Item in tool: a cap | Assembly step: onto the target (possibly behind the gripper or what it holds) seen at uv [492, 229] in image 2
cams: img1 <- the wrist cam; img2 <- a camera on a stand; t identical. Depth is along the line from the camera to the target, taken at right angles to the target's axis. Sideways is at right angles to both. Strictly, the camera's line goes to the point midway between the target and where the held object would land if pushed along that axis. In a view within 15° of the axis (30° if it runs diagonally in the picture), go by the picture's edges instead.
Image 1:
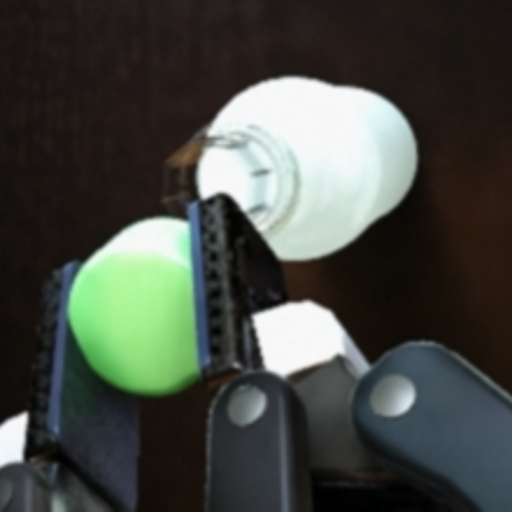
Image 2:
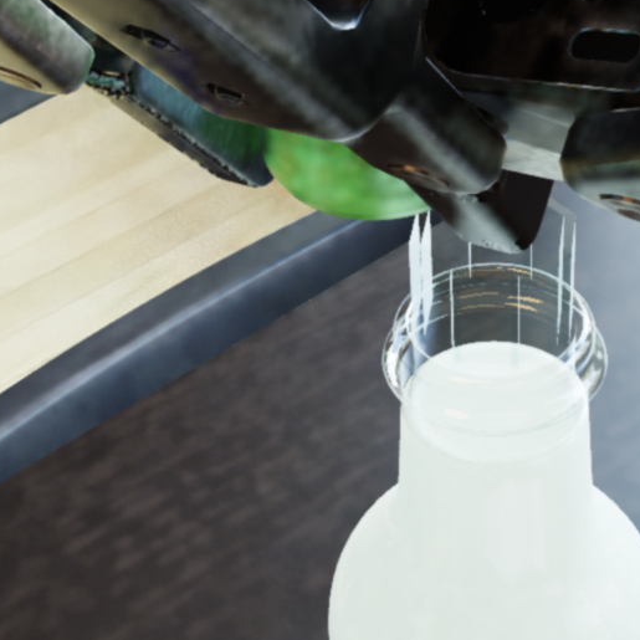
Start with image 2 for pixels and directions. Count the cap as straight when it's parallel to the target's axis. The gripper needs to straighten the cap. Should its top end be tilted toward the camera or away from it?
away
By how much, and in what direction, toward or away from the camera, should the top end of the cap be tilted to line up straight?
9.0° away from the camera
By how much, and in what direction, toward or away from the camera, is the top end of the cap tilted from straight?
9.0° toward the camera
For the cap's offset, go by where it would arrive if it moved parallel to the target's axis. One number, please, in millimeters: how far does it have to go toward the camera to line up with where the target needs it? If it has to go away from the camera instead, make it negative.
-10.2 mm
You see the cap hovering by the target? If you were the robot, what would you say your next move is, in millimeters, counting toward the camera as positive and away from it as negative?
-10.2 mm
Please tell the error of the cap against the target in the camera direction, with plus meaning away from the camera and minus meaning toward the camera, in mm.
-10.2 mm
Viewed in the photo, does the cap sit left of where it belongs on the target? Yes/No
Yes
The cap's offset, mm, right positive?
-12.2 mm
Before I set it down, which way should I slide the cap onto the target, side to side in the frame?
Right
